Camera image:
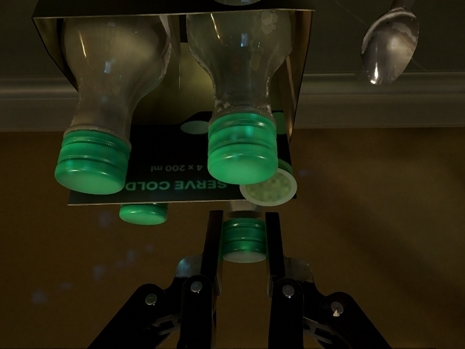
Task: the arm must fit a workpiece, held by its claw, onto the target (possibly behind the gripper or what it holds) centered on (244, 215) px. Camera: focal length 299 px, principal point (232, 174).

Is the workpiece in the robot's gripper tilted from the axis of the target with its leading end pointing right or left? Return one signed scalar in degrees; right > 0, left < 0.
1.5
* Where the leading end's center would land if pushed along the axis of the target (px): (244, 217)
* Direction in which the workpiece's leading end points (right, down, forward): [0.03, -0.85, 0.52]
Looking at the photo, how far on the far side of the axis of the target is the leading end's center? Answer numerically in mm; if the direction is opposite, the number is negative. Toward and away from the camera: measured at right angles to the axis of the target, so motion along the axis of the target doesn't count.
4
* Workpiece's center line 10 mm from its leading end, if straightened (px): (244, 244)
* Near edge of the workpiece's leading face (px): (244, 216)
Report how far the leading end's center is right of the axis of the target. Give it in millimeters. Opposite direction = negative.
0
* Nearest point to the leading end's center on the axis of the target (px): (244, 224)
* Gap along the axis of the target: 5 mm
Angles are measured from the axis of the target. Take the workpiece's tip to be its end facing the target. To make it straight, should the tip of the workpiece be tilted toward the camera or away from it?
The tip should be tilted 7.1° toward the camera.
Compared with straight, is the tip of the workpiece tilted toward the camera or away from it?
The tip is tilted 7.1° away from the camera.
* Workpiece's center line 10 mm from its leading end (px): (244, 243)
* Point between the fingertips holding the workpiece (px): (244, 222)
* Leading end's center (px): (244, 226)
